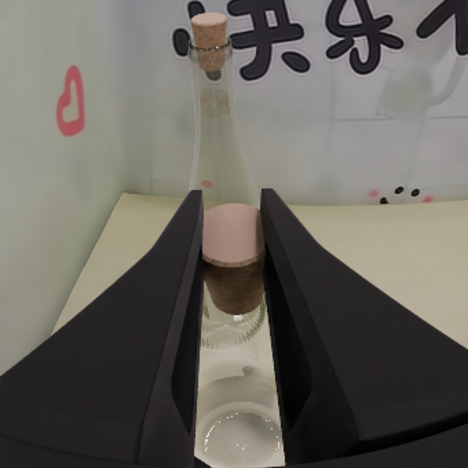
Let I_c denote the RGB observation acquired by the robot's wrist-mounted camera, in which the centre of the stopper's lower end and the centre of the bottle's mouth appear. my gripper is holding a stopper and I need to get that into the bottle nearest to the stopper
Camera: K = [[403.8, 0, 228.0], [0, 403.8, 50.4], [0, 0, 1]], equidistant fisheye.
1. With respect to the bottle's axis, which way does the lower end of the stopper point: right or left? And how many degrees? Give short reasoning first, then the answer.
Lower end at (237, 294)
30 mm back along its center line: (233, 239)
If it were straight, that would be at (233, 238)
The difference has a component of 0.0 px right
At about 3.7 px/mm, that's 0.0 / 3.7 = 0.0 mm
Its upper end leans asin(0.0 / 30) = 0° that way
Answer: 0°
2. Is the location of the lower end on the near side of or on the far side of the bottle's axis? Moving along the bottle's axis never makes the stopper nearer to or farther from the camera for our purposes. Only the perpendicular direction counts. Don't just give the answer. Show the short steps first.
Lower end at (237, 294), bottle at (217, 293)
Gap along the axis ≈ 2.6 mm
Pushed straight in, it lands at (237, 298)
Its miss has a component of 6.6 px to the near side
Scale that way ≈ 2.45 px/mm
Offset = 6.6 / 2.45 = 2.7 mm
Answer: Near side
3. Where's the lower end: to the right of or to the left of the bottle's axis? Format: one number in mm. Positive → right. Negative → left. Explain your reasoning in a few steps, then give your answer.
Lower end at (237, 294), bottle at (217, 293)
Gap along the axis ≈ 2.6 mm
Pushed straight in, it lands at (237, 298)
Its miss has a component of 19.3 px right
Scale that way ≈ 3.06 px/mm
Offset = 19.3 / 3.06 = 6.3 mm
Answer: 6.3
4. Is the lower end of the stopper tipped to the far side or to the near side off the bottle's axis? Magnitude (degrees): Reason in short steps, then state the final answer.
If it were straight, the stopper would be seen about 32° from end-on
It's seen about 31° from end-on
Its upper end leans 32 - 31 = 1° to the near side, so its lower end points to the far side
Answer: 1° to the far side
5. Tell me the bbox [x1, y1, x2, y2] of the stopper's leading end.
[211, 274, 263, 316]
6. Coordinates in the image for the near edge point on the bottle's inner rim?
(220, 321)
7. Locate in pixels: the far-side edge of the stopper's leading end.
(234, 274)
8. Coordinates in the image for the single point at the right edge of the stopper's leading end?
(263, 291)
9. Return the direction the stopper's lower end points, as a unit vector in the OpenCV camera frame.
[0.05, 0.91, 0.41]
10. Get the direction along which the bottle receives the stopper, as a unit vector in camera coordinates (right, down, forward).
[0.05, 0.91, 0.40]
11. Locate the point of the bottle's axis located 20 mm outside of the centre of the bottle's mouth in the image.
(212, 259)
